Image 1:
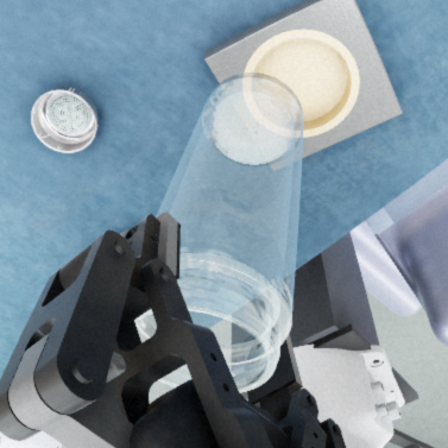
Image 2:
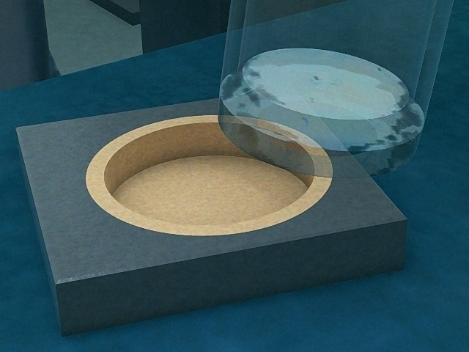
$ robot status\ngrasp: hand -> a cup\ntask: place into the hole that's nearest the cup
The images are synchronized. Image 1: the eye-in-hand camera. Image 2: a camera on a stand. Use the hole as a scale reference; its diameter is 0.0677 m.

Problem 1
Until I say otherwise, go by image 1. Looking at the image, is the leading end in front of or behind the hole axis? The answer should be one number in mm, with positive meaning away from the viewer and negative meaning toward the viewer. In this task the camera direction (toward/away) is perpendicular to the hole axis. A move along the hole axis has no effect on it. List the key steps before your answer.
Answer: Image 1: leading end at [254, 117], hole at [301, 86]
Image 2: leading end at [317, 129], hole at [209, 169]
Let g be the gap along the axis, d the offset away from image 1's camera, and s the offset to the right in image 1
s ≈ -35.3 mm
In image 1 it looks 10.8 mm out along the axis: 0.4 g + 0.91 d + 0.13 s = 10.8
In image 2 it looks 11.9 mm out along the axis: 0.88 g + 0.48 d + 0.02 s = 11.9
Solving: g = 6.7 mm, d = 14.0 mm
So: 14.0

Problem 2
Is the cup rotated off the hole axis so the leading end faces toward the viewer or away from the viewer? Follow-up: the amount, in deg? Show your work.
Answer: Leading end at [254, 117]
50 mm back along its center line: [245, 156]
If it were straight, that would be at [256, 155]
The difference has a component of 0.0 px away from the viewer
At about 1.48 px/mm, that's 0.0 / 1.48 = 0.0 mm
Its rear end leans asin(0.0 / 50) = 0° that way
So: 0°

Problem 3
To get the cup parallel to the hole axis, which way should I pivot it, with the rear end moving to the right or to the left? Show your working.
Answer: Leading end at [254, 117]
50 mm back along its center line: [245, 156]
If it were straight, that would be at [256, 155]
The difference has a component of 11.9 px to the left
At about 1.71 px/mm, that's 11.9 / 1.71 = 7.0 mm
Its rear end leans asin(7.0 / 50) = 8° that way, so its leading end points to the right
So: right

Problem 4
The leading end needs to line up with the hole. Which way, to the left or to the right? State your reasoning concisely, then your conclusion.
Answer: Leading end at [254, 117], hole at [301, 86]
Gap along the axis ≈ 7.0 mm
Pushed straight in, it lands at [253, 113]
Its miss has a component of 52.2 px to the left
Scale that way ≈ 1.48 px/mm
Offset = 52.2 / 1.48 = 35.3 mm
So: right

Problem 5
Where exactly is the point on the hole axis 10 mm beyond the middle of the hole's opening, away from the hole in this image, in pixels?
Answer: [303, 91]

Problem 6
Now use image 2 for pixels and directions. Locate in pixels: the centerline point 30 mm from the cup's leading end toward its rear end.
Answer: [332, 44]

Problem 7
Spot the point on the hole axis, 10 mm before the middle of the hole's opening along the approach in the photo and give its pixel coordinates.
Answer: [208, 141]

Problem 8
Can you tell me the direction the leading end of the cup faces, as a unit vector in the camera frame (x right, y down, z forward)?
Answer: [-0.12, 0.86, 0.49]

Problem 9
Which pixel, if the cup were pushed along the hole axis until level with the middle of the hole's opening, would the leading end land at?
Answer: [316, 147]

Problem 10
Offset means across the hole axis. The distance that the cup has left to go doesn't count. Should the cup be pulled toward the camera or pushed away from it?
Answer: pulled

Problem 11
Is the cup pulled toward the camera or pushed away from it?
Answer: pushed

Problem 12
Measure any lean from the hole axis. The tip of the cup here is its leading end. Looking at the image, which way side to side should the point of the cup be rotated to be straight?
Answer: Right

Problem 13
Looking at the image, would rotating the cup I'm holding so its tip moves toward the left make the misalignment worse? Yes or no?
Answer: Yes
